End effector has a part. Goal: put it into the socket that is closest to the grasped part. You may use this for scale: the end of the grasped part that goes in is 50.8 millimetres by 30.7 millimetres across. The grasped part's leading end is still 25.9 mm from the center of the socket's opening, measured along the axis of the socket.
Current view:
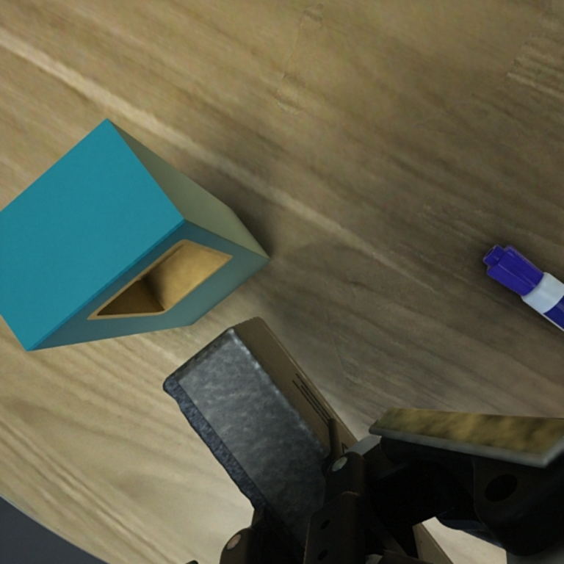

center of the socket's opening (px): (170, 283)
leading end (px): (215, 343)
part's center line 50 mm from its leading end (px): (301, 456)
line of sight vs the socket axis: 76°
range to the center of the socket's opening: 17.7 cm
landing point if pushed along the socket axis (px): (172, 287)
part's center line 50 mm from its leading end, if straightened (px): (300, 458)
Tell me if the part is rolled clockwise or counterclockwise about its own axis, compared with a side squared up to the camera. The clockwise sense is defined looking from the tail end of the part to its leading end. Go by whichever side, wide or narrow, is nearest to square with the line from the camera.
counterclockwise
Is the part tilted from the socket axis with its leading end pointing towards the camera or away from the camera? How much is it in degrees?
towards, 2°
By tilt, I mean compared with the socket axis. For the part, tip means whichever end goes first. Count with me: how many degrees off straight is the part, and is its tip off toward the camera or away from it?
2 degrees, toward the camera.
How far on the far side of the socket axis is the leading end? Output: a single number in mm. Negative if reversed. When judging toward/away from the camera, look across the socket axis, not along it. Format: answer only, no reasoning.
6.4
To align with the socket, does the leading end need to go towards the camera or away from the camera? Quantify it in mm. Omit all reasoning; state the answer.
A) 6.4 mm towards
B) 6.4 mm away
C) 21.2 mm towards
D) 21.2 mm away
A
